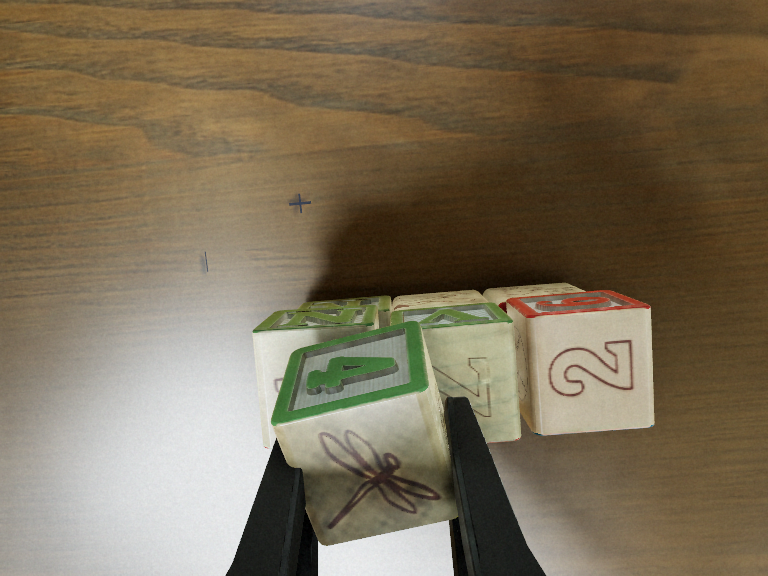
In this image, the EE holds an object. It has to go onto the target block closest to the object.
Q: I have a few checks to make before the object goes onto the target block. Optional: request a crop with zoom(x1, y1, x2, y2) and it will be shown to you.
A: zoom(180, 180, 540, 540)
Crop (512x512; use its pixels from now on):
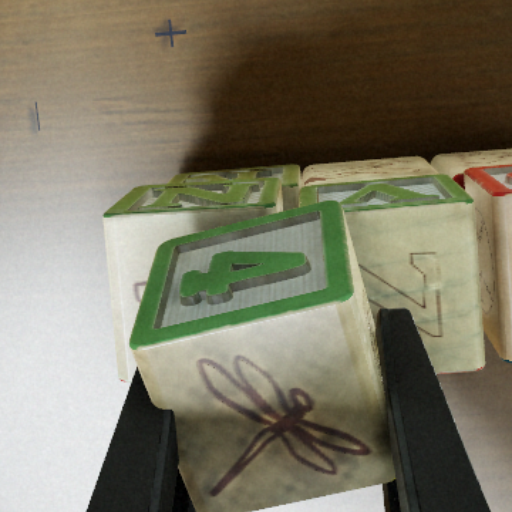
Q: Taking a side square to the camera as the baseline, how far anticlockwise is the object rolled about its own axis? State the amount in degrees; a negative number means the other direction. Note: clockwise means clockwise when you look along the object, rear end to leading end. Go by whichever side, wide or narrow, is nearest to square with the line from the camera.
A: 17
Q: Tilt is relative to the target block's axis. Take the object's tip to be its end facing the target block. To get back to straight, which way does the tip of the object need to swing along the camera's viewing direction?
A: Away from the camera
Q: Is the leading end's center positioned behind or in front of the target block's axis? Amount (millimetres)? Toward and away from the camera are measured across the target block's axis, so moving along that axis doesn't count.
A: 5.2 mm in front
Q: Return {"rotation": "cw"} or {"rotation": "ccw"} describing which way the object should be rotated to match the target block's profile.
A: {"rotation": "cw"}
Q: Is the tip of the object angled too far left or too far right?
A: Too far left
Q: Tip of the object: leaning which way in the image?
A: Left
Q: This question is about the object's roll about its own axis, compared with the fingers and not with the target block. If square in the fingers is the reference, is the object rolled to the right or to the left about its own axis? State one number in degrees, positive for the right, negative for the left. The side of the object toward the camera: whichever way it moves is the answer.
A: -12
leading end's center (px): x=273, y=298
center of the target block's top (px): x=194, y=296
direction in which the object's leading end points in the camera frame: [0.00, -0.37, 0.93]
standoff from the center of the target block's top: 5.5 mm
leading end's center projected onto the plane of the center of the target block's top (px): x=274, y=288
